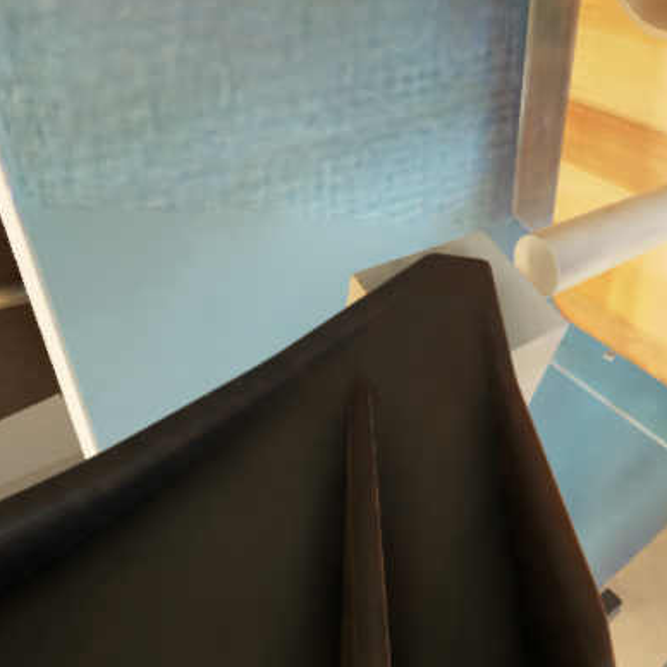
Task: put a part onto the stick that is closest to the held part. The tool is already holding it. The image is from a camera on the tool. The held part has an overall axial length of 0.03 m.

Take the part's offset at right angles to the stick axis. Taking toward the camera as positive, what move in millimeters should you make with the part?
-2.0 mm
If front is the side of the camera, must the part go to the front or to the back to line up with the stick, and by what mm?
To the back, 2.0 mm.
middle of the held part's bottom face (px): [505, 320]
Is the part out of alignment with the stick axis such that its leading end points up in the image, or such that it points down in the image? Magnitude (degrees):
down, 1°
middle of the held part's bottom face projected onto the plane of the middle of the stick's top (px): [555, 297]
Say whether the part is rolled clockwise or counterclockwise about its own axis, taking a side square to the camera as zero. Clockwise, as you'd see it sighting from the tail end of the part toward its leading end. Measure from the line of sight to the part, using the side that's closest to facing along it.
counterclockwise
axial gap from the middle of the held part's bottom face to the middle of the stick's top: 14.9 mm
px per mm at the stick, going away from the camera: 2.8
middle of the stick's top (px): [535, 266]
